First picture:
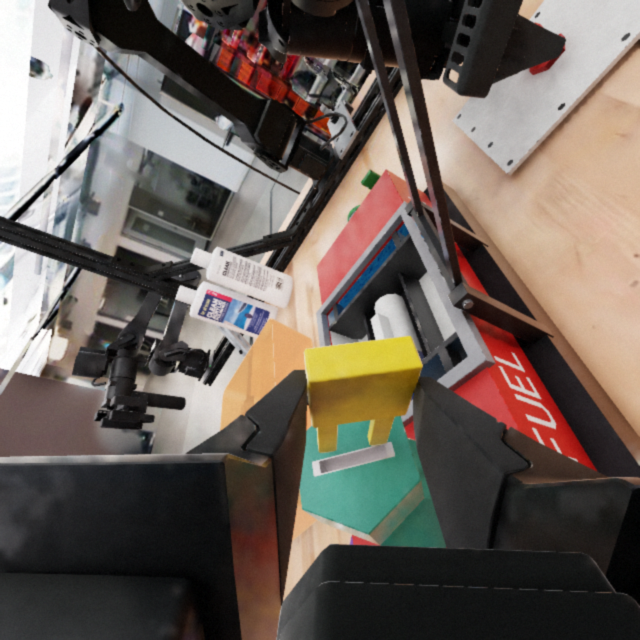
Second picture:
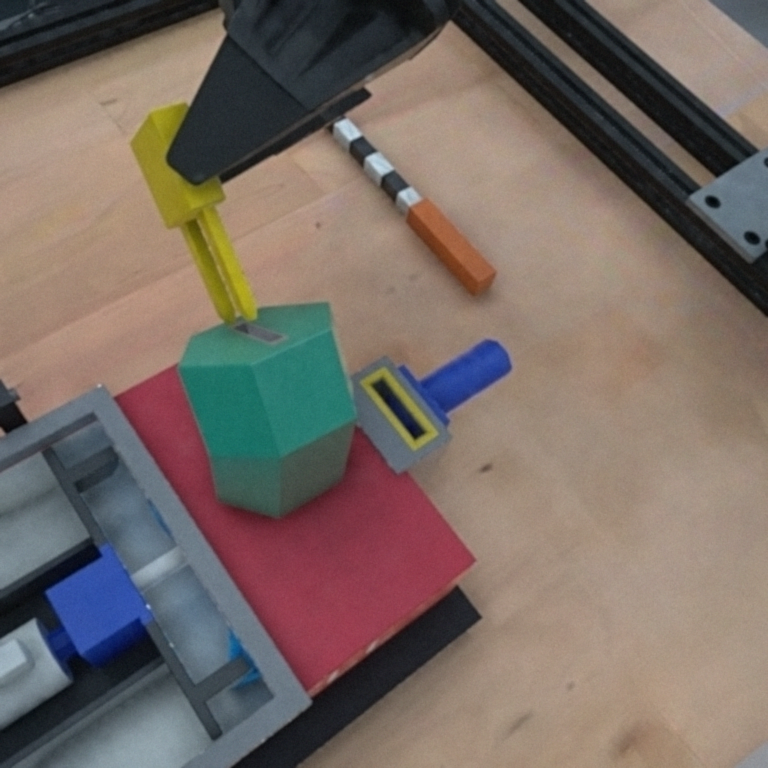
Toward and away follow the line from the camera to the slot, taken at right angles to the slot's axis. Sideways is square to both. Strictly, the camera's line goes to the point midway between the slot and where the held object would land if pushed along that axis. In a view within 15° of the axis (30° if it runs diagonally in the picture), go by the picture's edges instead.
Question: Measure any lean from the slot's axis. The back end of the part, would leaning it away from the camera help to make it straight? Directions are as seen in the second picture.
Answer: No
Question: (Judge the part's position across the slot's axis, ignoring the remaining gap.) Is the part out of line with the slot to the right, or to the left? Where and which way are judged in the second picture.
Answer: left
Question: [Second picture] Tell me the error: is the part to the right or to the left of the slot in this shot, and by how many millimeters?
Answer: To the left, 3.3 millimeters
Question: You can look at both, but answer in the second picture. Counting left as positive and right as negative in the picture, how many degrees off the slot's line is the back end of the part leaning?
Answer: 5.2°
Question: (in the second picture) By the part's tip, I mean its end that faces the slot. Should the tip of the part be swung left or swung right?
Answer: It should be swung left.
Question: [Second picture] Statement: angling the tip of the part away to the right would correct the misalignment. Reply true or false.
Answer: false
